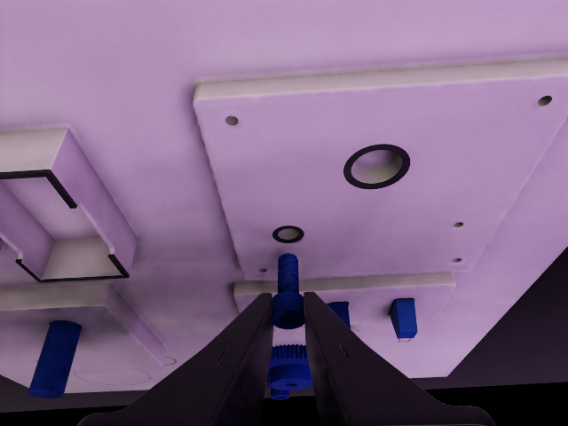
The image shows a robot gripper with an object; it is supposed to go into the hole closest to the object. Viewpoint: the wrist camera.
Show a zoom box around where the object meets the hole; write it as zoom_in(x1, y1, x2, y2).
zoom_in(200, 210, 370, 380)
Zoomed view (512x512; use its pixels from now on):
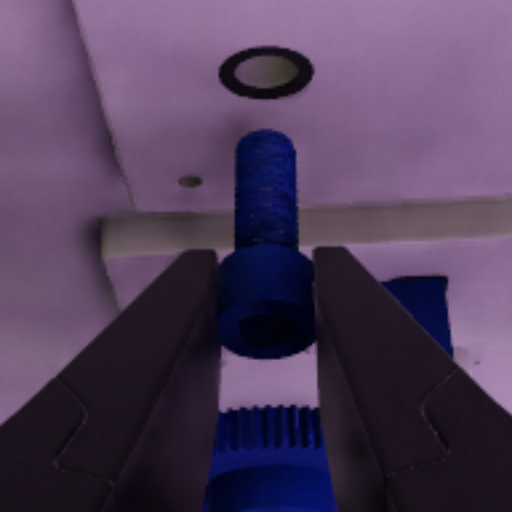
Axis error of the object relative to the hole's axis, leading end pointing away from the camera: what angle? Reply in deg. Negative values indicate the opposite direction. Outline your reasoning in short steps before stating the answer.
Leading end at (265, 149)
20 mm back along its center line: (266, 272)
If it were straight, that would be at (271, 289)
The difference has a component of 13.9 px closer to the camera
At about 3.43 px/mm, that's 13.9 / 3.43 = 4.1 mm
Its tail end leans asin(4.1 / 20) = 12° that way, so its leading end points farther from the camera
Answer: 12
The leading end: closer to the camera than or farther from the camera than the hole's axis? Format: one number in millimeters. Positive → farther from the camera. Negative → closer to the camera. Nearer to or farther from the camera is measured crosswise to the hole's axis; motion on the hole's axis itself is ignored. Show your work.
Leading end at (265, 149), hole at (266, 73)
Gap along the axis ≈ 9.9 mm
Pushed straight in, it lands at (263, 87)
Its miss has a component of 13.9 px farther from the camera
Scale that way ≈ 4.0 px/mm
Offset = 13.9 / 4.0 = 3.5 mm
Answer: 3.5
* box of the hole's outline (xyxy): [234, 55, 298, 91]
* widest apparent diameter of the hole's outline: 64 px
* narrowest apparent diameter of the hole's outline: 35 px
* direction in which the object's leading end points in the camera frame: [0.00, -0.66, 0.75]
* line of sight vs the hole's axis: 56°
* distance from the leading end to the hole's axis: 3.5 mm
